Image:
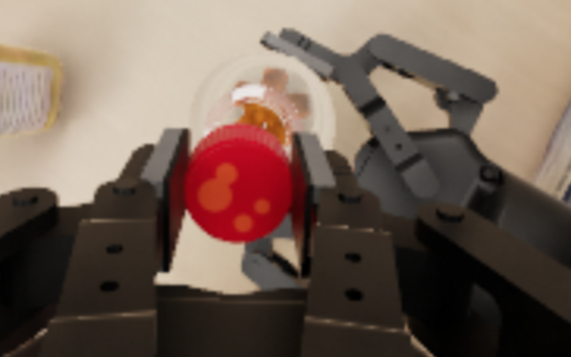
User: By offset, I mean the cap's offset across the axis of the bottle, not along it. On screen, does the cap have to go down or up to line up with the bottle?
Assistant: Up
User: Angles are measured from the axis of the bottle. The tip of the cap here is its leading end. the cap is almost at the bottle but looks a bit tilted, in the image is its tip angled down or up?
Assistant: its tip is angled up.
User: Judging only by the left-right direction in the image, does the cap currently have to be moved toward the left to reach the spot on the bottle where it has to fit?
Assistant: No
